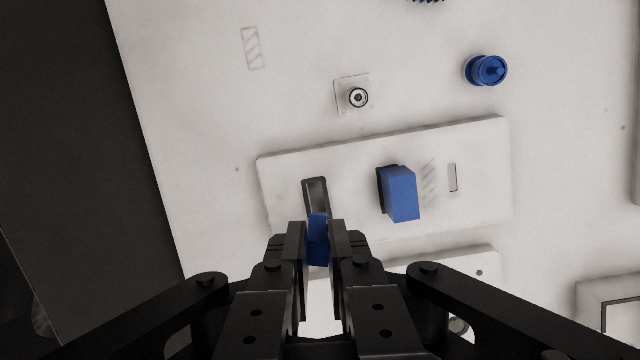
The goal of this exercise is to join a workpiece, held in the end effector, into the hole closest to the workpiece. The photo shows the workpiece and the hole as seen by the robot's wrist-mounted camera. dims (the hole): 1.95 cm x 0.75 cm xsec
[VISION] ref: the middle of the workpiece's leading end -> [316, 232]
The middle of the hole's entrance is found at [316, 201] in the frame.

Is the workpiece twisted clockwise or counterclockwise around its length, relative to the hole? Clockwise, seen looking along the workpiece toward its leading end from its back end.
Clockwise
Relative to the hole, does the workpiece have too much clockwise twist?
Yes.
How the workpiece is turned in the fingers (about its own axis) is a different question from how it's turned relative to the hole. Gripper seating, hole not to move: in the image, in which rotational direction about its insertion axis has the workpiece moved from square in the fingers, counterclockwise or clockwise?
Clockwise
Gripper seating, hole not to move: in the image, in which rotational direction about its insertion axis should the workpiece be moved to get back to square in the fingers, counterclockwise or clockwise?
Counterclockwise
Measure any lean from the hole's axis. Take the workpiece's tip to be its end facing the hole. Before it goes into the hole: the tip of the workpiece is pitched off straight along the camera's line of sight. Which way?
Away from the lens
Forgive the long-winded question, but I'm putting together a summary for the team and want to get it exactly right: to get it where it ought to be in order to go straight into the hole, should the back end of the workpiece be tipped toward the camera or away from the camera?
Away
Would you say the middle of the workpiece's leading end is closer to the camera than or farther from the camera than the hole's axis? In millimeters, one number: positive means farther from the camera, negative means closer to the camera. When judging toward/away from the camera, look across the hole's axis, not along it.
8.5
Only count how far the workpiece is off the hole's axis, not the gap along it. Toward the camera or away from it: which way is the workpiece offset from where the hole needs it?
Away
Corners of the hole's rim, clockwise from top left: [305, 183], [321, 180], [328, 219], [312, 221]
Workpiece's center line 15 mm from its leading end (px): [317, 243]
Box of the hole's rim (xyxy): [305, 180, 328, 221]
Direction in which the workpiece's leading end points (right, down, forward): [-0.02, -0.18, 0.98]
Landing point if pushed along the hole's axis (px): [316, 218]
